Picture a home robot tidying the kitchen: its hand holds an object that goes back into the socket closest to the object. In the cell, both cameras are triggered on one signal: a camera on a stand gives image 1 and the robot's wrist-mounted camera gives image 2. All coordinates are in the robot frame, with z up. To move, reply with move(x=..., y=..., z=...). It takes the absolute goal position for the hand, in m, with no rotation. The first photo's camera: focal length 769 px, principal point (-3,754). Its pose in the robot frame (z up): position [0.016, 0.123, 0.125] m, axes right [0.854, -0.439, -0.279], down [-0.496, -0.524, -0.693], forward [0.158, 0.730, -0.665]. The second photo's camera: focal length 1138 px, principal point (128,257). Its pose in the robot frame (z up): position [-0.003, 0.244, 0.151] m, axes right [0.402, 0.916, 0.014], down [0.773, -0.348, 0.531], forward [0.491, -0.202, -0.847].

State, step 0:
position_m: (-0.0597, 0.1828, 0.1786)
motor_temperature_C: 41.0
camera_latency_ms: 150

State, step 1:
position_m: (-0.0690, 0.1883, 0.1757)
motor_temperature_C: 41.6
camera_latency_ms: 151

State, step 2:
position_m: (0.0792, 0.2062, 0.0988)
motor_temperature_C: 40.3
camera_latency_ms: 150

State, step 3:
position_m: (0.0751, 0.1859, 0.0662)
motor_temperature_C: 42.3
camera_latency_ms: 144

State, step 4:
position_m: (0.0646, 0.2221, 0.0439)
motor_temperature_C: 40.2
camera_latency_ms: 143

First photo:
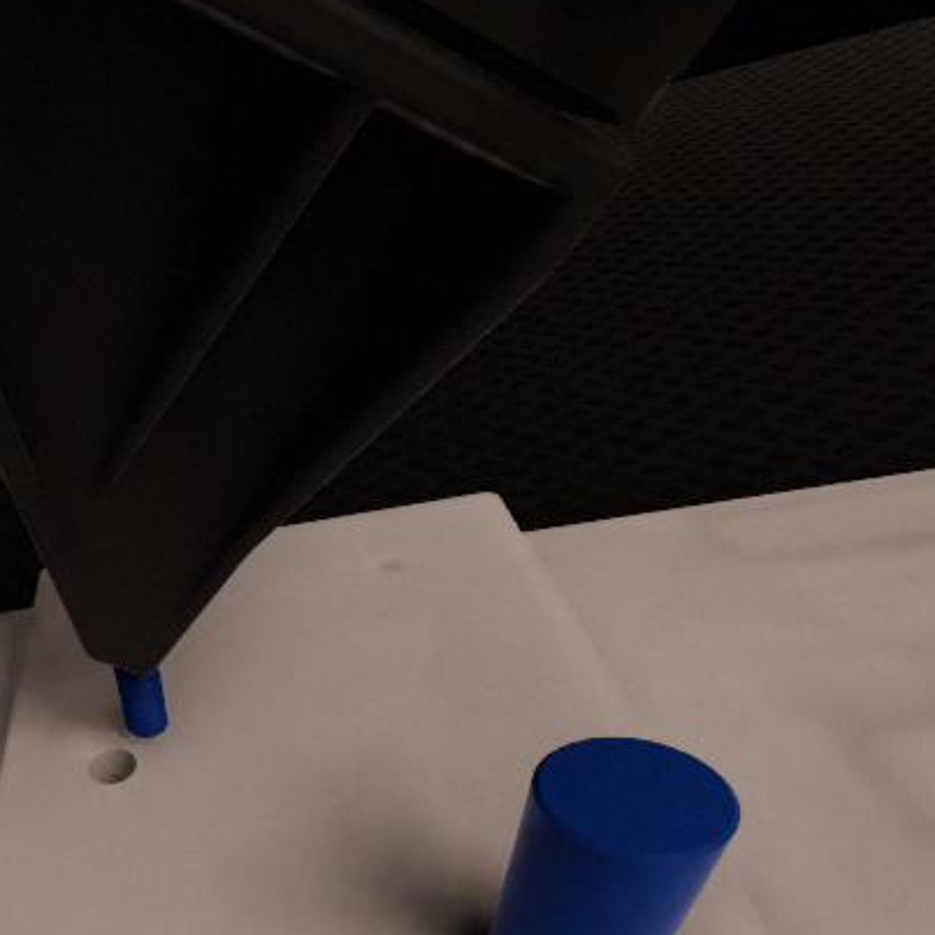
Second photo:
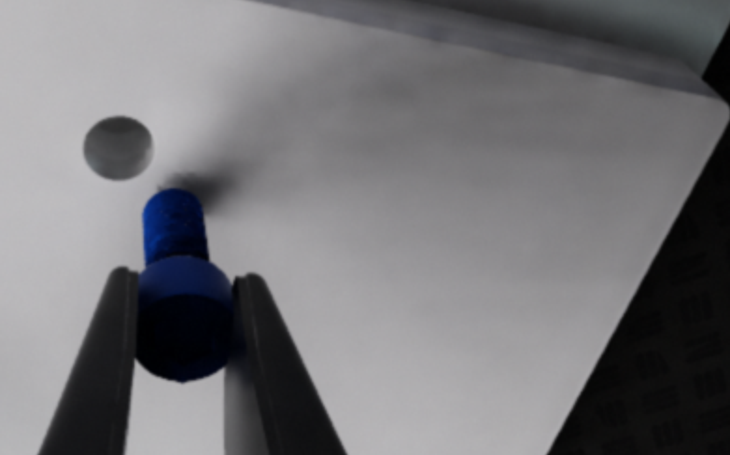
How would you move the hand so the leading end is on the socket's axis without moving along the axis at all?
move(x=0.0541, y=0.2192, z=0.0439)

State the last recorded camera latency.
143 ms

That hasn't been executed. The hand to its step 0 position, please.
move(x=-0.0597, y=0.1828, z=0.1786)
